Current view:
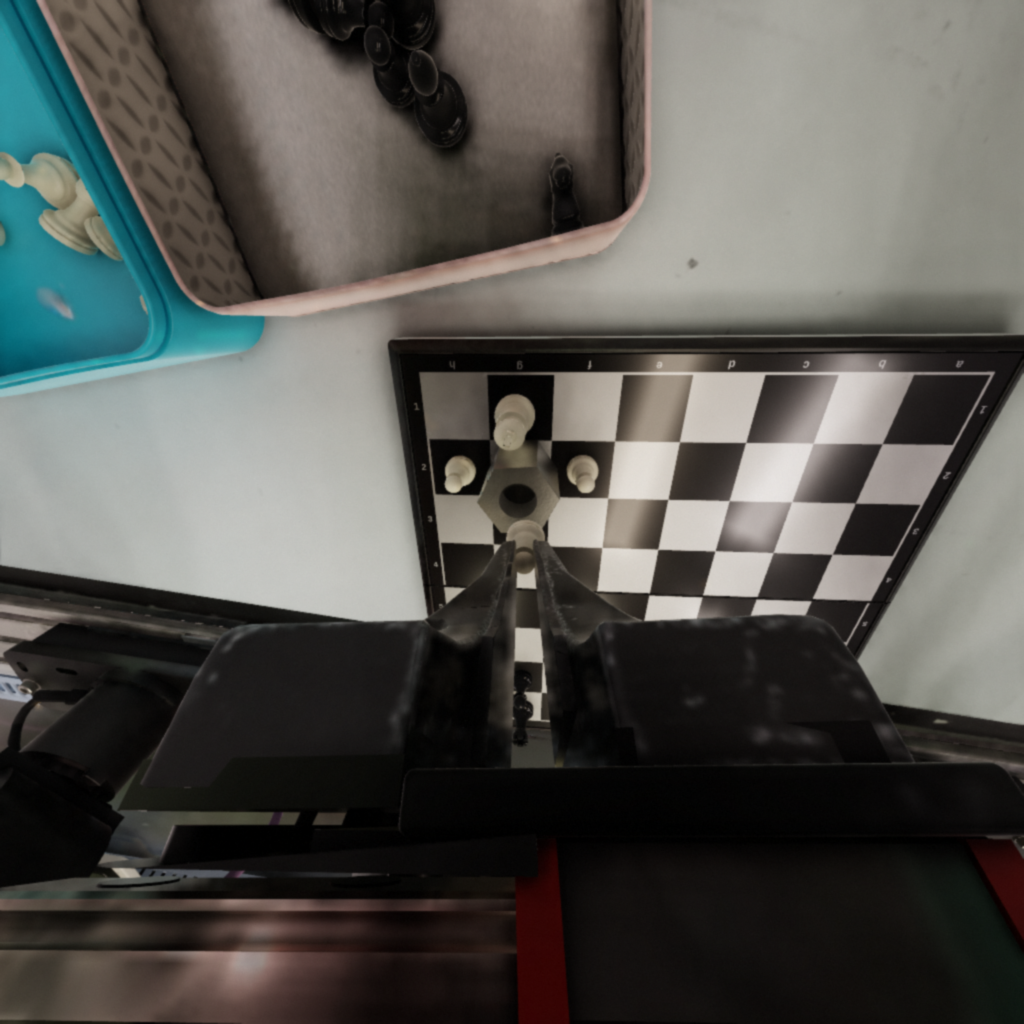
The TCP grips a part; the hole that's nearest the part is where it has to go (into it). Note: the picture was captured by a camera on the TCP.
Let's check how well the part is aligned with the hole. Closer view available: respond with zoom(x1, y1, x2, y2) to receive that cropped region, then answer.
zoom(470, 420, 630, 580)
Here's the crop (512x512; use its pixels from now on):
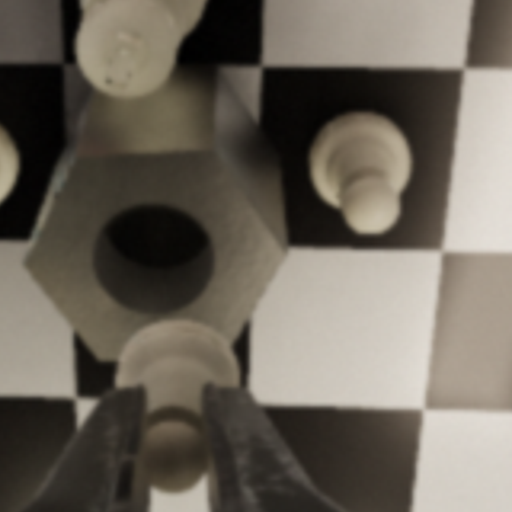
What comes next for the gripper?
Shift the part 5 mm left and 9 mm to the near side. Then guide it straight in.
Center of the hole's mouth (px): [153, 260]
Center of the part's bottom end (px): [178, 371]
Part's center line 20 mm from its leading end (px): [172, 456]
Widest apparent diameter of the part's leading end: 121 px
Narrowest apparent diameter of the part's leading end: 105 px
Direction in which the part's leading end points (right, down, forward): [0.07, -0.44, 0.90]
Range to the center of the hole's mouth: 16.8 cm
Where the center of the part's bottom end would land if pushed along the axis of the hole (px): [182, 323]
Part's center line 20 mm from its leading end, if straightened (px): [171, 459]
